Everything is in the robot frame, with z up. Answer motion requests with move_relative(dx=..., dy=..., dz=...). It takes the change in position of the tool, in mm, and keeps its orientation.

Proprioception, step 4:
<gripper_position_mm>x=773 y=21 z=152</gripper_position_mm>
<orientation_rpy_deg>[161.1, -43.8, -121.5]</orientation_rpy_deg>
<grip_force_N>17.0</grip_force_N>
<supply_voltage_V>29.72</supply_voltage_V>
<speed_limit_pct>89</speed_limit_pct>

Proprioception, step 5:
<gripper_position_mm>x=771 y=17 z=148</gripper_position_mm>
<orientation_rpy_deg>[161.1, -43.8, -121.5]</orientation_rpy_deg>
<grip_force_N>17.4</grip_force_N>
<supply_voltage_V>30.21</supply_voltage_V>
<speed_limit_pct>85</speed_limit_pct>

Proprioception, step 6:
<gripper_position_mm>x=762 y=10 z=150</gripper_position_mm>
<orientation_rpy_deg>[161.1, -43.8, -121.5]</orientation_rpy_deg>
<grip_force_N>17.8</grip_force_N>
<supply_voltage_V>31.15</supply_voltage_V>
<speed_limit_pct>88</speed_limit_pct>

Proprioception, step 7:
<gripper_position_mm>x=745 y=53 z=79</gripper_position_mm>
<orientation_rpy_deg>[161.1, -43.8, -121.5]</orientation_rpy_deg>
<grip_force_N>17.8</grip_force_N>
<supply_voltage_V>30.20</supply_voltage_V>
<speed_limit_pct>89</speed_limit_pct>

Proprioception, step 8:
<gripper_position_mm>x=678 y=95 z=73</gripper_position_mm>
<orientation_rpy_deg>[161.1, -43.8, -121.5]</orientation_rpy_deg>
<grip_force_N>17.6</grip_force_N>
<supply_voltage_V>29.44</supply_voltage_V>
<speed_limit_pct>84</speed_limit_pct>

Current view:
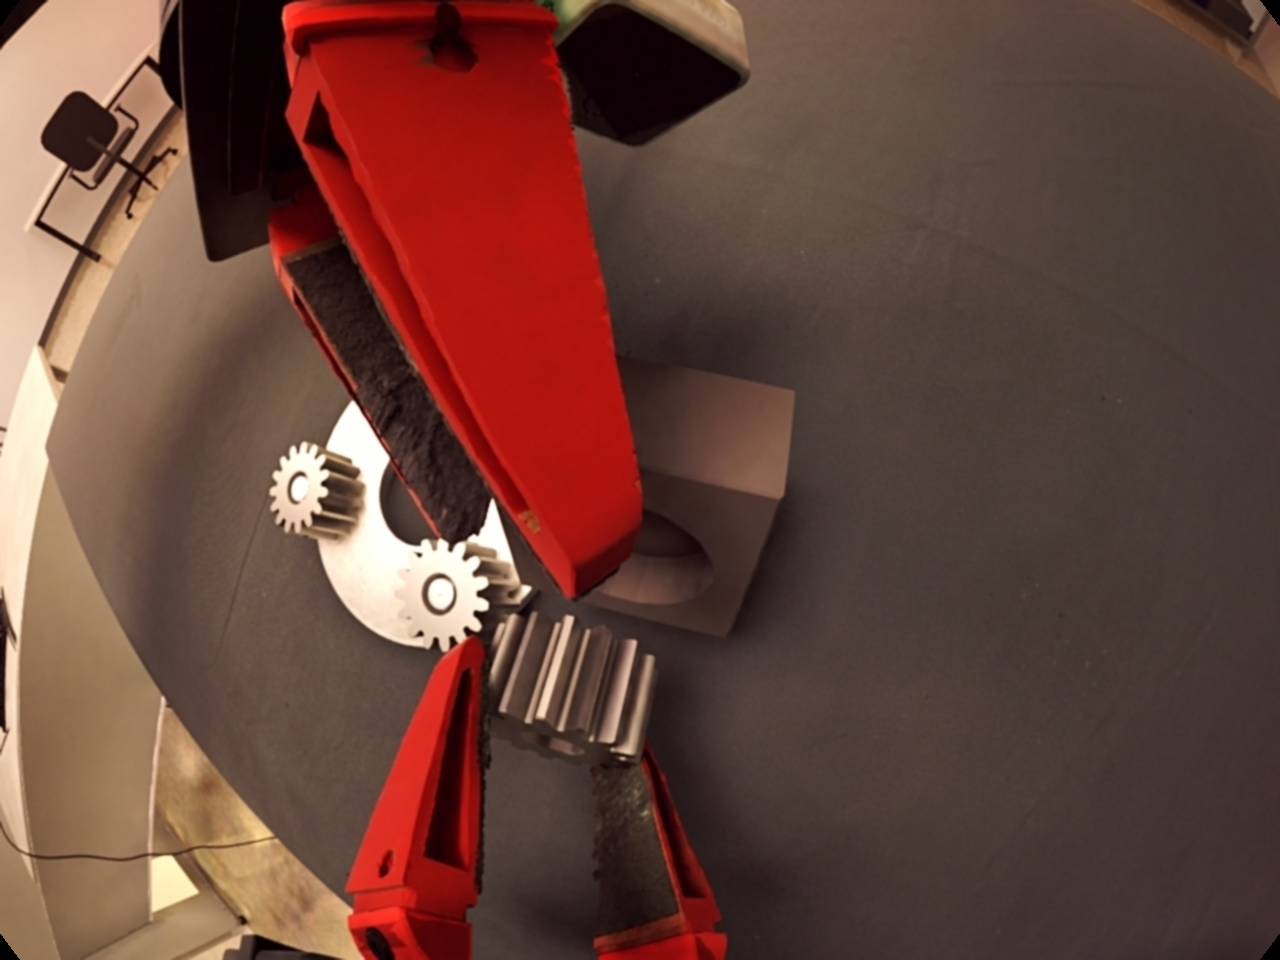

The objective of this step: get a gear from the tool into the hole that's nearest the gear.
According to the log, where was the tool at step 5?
x=771 y=17 z=148
